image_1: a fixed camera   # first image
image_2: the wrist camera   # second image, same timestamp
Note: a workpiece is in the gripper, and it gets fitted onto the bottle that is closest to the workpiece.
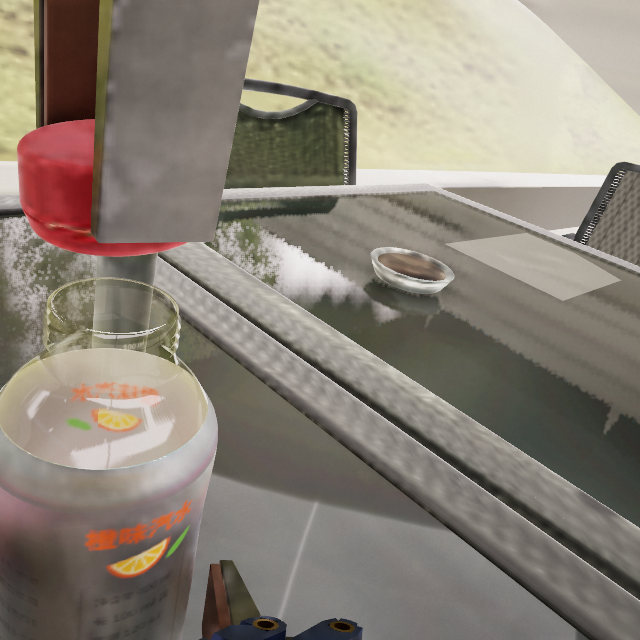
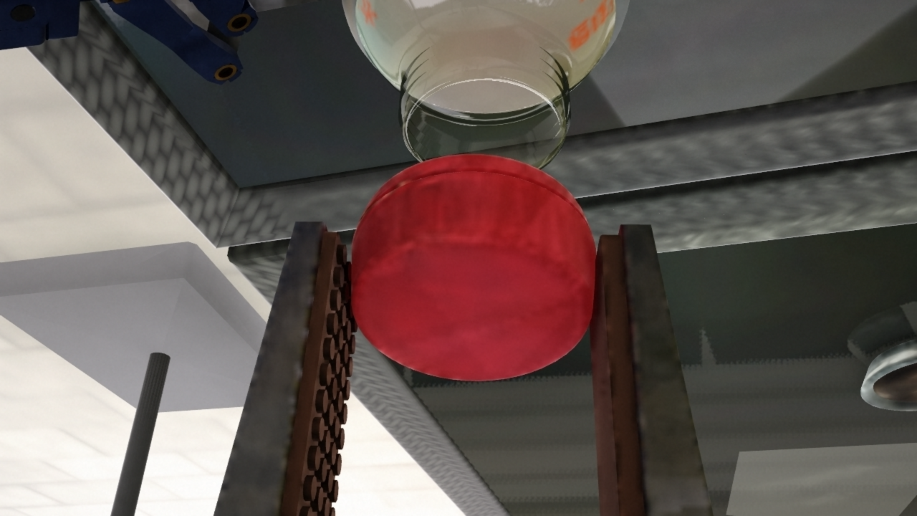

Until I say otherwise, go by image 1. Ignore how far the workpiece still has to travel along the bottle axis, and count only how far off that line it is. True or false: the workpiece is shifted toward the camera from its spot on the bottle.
True
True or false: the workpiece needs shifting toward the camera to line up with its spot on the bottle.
False
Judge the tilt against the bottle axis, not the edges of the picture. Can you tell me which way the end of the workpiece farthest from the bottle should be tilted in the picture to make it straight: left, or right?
Right
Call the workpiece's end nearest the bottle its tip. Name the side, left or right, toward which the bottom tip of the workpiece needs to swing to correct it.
left
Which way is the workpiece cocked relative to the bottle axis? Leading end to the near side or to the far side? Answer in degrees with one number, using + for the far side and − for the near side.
4
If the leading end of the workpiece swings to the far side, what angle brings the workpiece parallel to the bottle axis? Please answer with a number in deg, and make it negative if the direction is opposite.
-4
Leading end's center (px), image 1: [124, 221]
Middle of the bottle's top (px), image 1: [115, 303]
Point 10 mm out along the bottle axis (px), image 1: [118, 265]
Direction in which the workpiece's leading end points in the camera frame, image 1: [-0.10, 0.84, 0.54]
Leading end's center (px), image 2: [474, 233]
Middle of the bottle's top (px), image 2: [484, 134]
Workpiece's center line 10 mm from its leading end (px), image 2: [472, 279]
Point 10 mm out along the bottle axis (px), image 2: [484, 178]
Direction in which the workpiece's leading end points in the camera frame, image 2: [0.04, -0.75, 0.66]
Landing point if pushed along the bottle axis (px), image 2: [475, 135]
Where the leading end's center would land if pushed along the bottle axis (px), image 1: [118, 306]
